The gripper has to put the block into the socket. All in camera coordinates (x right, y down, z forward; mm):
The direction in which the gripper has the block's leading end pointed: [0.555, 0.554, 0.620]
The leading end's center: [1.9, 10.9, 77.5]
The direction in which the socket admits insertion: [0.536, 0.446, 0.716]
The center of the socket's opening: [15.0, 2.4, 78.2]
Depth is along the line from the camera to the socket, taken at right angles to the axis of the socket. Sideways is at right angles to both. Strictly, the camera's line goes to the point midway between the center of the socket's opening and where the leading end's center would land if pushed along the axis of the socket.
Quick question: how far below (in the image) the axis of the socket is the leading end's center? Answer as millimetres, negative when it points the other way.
14.9

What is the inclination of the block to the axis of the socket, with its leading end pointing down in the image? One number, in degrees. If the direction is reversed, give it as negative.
4

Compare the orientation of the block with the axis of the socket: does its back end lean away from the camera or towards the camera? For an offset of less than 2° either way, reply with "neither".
Away

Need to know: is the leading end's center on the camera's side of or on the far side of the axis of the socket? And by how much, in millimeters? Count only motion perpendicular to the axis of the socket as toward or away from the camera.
Far side, 2.8 mm
